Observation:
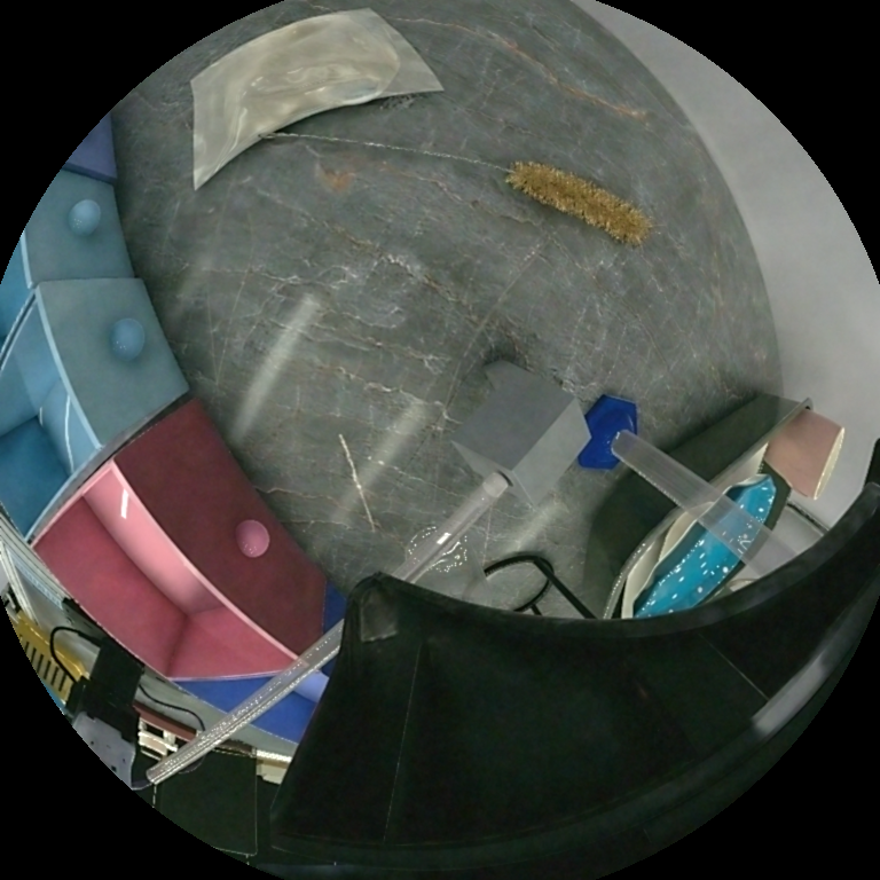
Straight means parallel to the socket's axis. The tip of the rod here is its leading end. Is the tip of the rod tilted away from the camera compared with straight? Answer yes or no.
yes
